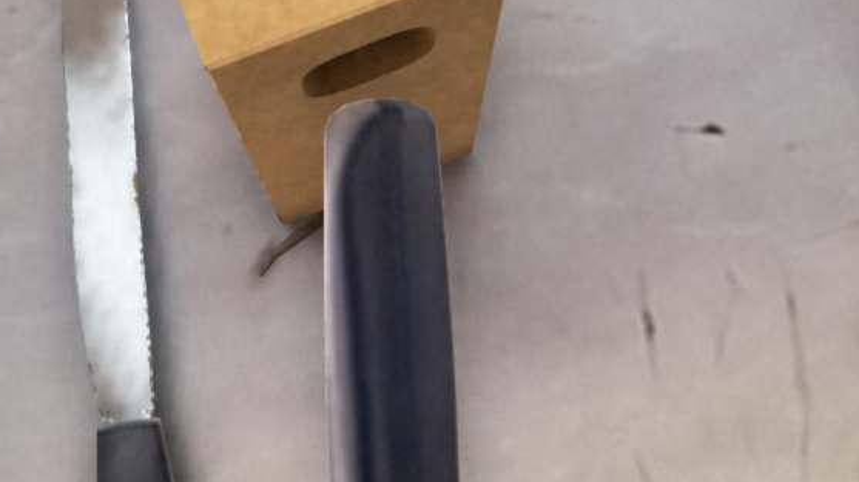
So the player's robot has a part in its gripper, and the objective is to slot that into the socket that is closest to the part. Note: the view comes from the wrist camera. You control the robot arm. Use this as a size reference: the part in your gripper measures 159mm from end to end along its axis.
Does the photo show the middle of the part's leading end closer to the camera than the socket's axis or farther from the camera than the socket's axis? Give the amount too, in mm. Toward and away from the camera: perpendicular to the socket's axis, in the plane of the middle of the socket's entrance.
0.2 mm closer
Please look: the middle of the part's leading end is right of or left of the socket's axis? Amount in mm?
0.5 mm left
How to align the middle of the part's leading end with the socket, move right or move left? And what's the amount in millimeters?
0.5 mm right
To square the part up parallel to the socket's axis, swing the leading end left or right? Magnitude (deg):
20.0° left
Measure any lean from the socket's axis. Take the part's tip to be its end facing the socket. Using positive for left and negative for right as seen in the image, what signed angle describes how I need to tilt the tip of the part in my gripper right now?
20.0°
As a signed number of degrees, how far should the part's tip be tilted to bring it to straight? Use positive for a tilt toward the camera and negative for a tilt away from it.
-7.7°
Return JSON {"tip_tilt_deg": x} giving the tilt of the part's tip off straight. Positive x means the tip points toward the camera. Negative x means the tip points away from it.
{"tip_tilt_deg": 7.7}
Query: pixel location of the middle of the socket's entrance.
(369, 63)
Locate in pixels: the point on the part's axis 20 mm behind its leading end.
(386, 281)
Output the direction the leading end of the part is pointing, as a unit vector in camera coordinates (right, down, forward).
[-0.04, -1.00, 0.05]
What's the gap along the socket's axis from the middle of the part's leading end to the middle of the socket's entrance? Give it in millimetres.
4.5 mm
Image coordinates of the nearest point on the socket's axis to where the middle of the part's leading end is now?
(383, 98)
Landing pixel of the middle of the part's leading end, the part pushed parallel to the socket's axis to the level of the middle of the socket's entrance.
(364, 64)
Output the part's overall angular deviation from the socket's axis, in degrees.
21.4
